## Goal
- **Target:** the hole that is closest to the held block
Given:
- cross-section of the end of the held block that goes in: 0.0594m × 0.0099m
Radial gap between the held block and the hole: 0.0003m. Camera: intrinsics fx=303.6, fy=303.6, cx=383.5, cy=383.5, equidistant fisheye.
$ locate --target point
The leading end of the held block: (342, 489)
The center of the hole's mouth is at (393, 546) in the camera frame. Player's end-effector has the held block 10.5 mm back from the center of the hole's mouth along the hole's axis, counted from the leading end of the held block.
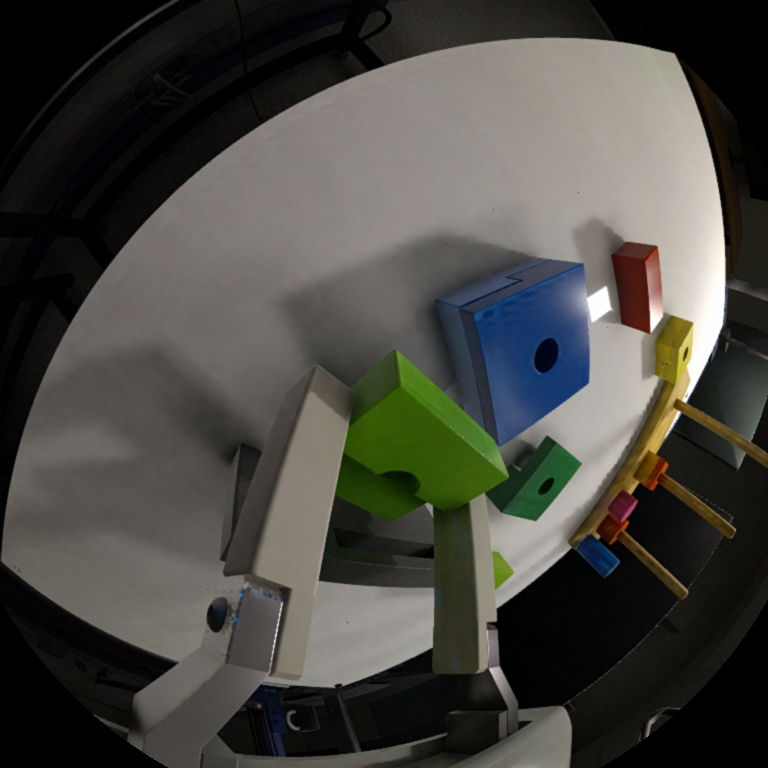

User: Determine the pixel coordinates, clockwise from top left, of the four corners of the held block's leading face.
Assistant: (286, 446), (390, 505), (391, 522), (281, 465)

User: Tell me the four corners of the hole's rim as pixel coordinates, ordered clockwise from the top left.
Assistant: (332, 526), (434, 544), (443, 559), (337, 546)

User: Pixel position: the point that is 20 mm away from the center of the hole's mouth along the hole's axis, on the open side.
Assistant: (419, 516)

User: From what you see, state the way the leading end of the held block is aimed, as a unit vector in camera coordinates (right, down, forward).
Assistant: [-0.70, 0.60, 0.38]

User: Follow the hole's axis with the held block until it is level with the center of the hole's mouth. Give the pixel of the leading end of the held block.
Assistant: (330, 505)

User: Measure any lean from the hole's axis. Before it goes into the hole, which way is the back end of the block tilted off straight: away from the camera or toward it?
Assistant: The back end is tilted 10° toward the camera.

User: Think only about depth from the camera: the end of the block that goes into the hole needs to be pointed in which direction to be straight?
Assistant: Toward the camera

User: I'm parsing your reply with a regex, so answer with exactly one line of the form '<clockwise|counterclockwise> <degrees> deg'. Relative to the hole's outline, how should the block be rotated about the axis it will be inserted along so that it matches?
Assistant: counterclockwise 6 deg

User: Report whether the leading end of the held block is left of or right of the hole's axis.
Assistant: left

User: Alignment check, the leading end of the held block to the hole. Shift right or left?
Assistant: right

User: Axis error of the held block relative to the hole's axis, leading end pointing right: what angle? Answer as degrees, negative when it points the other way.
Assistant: -18

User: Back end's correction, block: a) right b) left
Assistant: b
